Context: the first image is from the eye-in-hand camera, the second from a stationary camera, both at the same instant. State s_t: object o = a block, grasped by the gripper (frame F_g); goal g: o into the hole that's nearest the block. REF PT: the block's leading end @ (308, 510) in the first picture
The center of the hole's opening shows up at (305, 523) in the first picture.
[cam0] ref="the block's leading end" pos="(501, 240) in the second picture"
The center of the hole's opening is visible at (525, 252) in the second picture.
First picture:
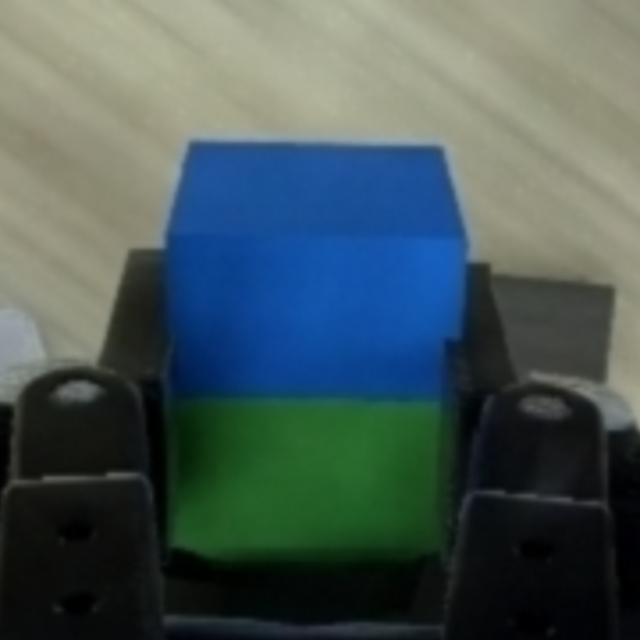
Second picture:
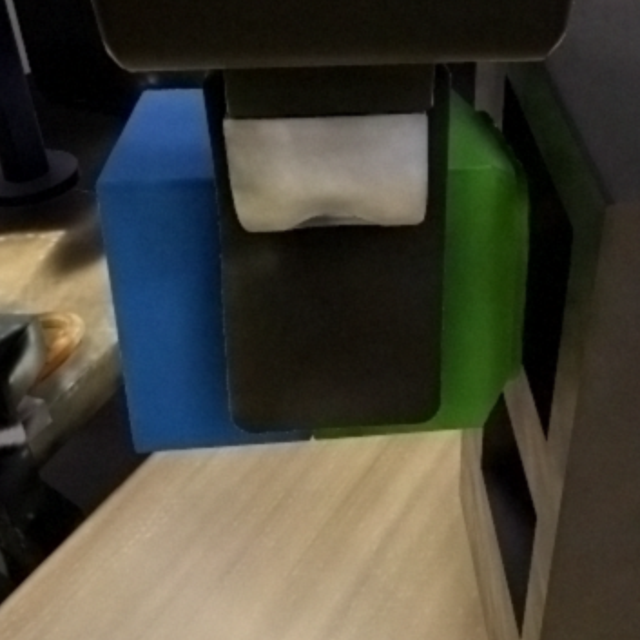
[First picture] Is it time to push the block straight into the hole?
No. Swing the block's back end 2 degrees away from the camera, pivoting on its leading end. Turn it 14 degrees clockwise, as seen from its back end. Move the block 1.9 mm away from the camera. Then guide it straight in.
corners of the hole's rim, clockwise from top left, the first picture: (220, 449), (451, 479), (409, 613), (139, 573)
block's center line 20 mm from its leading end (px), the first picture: (312, 367)
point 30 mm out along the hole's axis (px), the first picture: (310, 305)
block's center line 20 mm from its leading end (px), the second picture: (338, 248)
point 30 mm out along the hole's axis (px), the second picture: (281, 274)
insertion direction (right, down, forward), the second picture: [0.99, -0.08, 0.08]
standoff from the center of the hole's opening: 3.0 mm
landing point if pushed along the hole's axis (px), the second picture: (525, 237)
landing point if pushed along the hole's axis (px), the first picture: (308, 531)
